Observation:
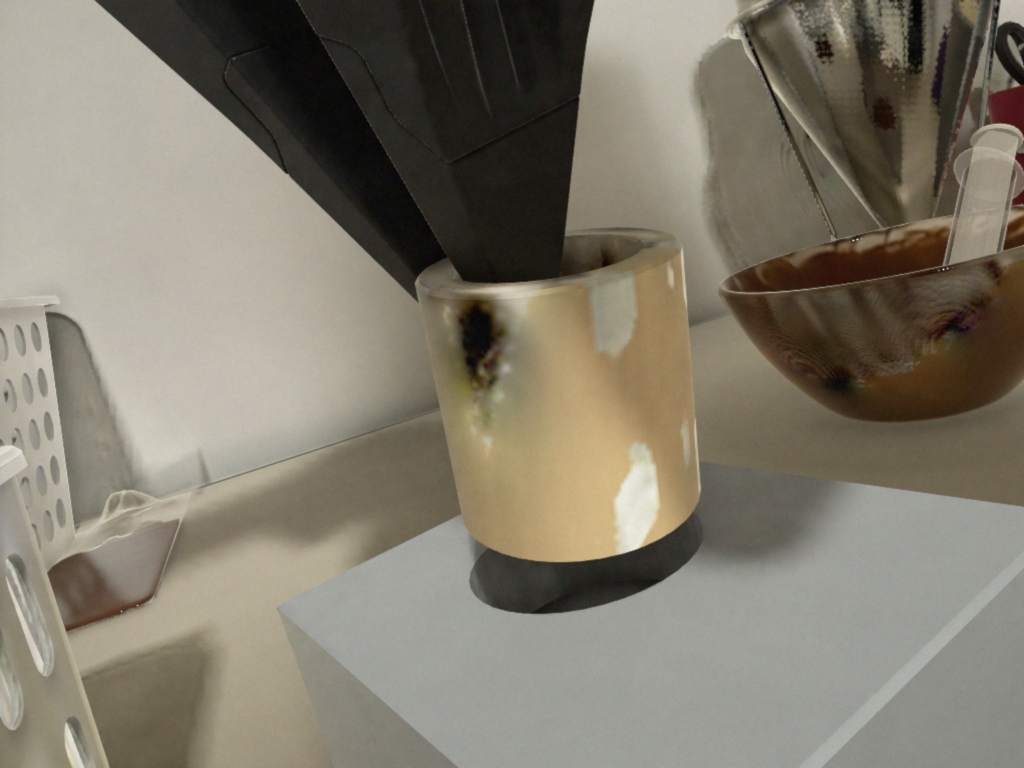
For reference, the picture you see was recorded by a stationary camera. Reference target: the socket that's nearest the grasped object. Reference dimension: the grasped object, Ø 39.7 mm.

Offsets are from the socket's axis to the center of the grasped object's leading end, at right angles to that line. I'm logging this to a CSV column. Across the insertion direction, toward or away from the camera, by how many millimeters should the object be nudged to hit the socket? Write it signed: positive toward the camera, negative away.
-2.4

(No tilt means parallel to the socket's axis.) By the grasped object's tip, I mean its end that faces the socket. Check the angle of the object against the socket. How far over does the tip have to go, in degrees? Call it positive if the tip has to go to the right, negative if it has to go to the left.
+6°

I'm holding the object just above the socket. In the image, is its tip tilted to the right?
No

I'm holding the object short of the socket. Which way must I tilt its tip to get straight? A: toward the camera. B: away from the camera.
A
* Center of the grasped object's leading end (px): (578, 492)
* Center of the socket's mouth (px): (584, 548)
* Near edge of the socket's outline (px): (598, 606)
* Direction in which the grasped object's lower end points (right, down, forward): [0.15, 0.92, 0.35]
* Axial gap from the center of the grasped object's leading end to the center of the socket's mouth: 11.1 mm
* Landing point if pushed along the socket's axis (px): (594, 552)
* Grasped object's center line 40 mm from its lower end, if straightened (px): (517, 259)
